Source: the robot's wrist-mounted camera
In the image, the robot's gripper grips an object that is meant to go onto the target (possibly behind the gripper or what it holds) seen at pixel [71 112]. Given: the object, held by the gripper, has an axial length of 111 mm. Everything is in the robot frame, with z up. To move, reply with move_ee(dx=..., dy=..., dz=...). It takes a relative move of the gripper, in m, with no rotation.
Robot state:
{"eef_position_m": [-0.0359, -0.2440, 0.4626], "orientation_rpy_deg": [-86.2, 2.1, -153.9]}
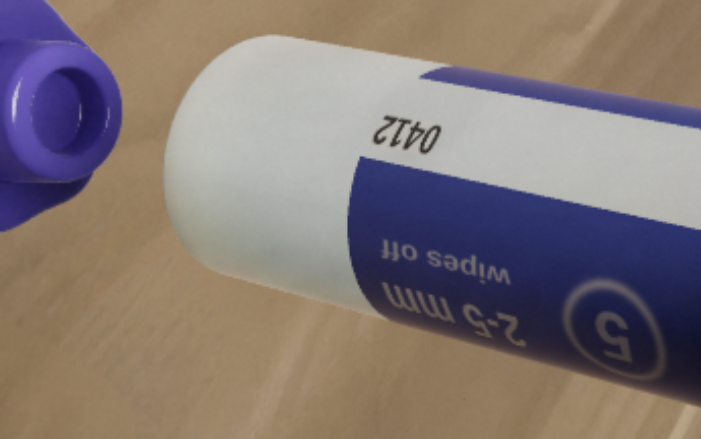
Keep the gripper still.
move_ee(dx=0.0000, dy=0.0000, dz=0.0000)
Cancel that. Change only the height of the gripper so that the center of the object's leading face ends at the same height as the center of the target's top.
move_ee(dx=0.0000, dy=0.0000, dz=-0.0188)
